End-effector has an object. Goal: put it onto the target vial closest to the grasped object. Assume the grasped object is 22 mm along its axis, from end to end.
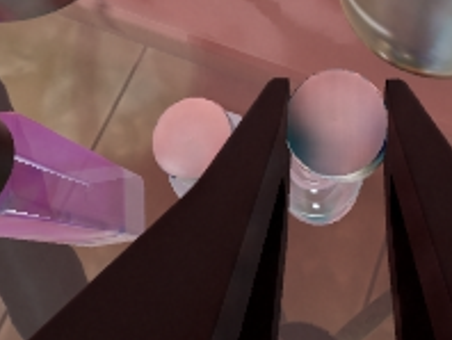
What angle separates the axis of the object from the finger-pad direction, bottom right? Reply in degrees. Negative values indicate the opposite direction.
5
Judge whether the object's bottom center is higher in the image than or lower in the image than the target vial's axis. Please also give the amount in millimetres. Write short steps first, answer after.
Bottom at (346, 135), target vial at (314, 153)
Gap along the axis ≈ 22.1 mm
Pushed straight on, it lands at (344, 153)
Its miss has a component of 0.2 px down in the image
Scale that way ≈ 4.79 px/mm
Offset = 0.2 / 4.79 = 0.0 mm
Final answer: 0.0 mm
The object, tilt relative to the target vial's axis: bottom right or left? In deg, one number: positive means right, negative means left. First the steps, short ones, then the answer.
Bottom at (346, 135)
20 mm back along its center line: (336, 123)
If it were straight, that would be at (348, 112)
The difference has a component of 12.0 px left
At about 6.24 px/mm, that's 12.0 / 6.24 = 1.9 mm
Its back end leans asin(1.9 / 20) = 5° that way, so its bottom points right
Final answer: 5
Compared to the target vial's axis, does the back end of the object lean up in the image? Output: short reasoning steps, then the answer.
Bottom at (346, 135)
20 mm back along its center line: (336, 123)
If it were straight, that would be at (348, 112)
The difference has a component of 10.2 px down in the image
At about 6.37 px/mm, that's 10.2 / 6.37 = 1.6 mm
Its back end leans asin(1.6 / 20) = 5° that way, so its bottom points up in the image
Final answer: no
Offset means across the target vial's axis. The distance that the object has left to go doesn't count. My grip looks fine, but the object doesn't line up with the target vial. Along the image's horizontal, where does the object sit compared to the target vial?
To the right of it.
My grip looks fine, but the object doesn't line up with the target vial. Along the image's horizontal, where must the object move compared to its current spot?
To the left of it.
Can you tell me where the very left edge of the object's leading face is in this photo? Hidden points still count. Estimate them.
(302, 135)
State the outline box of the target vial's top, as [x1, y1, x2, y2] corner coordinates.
[286, 124, 343, 183]
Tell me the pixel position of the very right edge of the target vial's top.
(343, 153)
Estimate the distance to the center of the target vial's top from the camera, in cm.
15.1 cm
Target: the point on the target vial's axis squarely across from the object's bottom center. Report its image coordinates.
(311, 134)
